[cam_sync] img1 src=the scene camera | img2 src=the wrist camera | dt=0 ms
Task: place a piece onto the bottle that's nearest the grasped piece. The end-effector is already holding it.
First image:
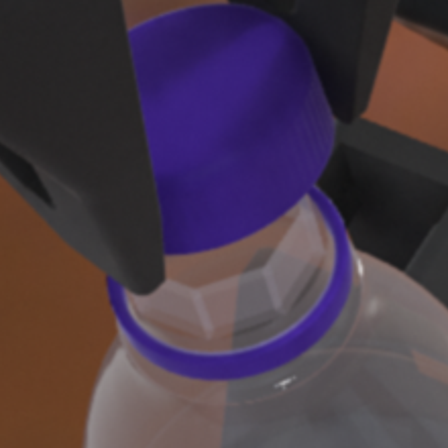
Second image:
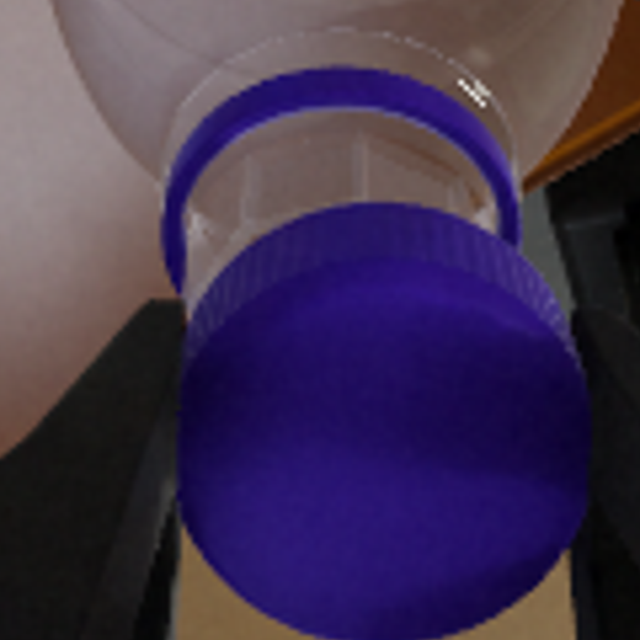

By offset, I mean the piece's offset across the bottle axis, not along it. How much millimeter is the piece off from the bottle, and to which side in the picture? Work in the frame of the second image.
2.5 mm to the right

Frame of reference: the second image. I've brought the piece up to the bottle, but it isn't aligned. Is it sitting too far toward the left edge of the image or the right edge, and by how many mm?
The right edge, 2.5 mm

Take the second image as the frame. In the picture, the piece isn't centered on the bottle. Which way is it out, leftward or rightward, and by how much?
Rightward, 2.5 mm

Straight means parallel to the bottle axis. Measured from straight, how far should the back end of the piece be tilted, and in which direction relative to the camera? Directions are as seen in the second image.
12°, away from the camera
